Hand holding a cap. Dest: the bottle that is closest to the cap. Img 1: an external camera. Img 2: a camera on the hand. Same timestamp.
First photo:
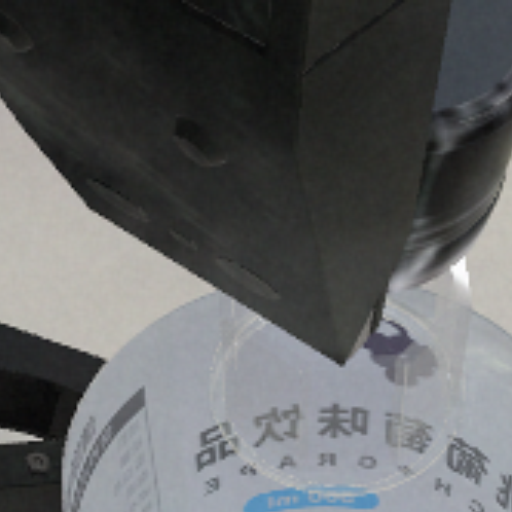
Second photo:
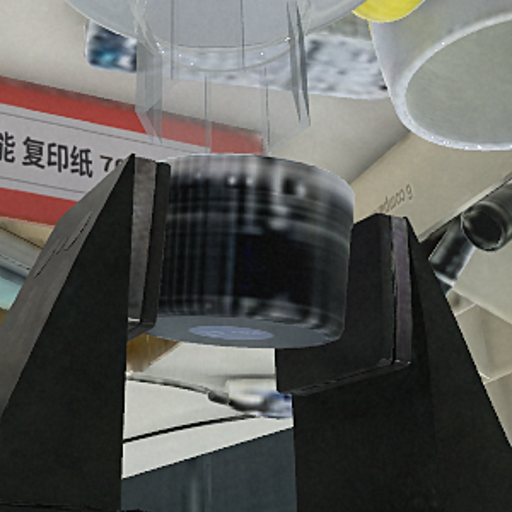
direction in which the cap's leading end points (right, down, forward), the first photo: [-0.20, 0.46, 0.86]
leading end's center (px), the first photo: [326, 158]
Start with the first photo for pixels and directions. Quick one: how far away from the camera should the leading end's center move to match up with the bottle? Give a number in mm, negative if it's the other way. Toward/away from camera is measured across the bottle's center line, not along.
-2.1
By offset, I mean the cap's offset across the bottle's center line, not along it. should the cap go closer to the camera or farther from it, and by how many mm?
closer to the camera, 2.1 mm
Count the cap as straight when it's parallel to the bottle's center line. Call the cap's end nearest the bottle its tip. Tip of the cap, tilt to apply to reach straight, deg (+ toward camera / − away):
6°
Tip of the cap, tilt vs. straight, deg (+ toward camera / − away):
-6°
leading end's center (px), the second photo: [239, 190]
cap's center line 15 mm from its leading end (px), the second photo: [232, 294]
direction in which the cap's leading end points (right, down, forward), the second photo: [0.08, -0.96, 0.29]
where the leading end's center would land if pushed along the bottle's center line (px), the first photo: [325, 255]
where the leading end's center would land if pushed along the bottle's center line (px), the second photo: [236, 112]
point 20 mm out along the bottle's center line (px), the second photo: [227, 241]
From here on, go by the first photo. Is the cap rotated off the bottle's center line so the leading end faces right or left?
left
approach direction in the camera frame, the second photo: [0.00, -0.89, 0.46]
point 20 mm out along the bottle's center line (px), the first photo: [347, 114]
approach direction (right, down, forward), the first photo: [-0.02, 0.56, 0.83]
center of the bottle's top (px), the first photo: [342, 271]
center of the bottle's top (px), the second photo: [223, 119]
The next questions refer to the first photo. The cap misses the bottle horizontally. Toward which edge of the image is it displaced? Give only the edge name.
left
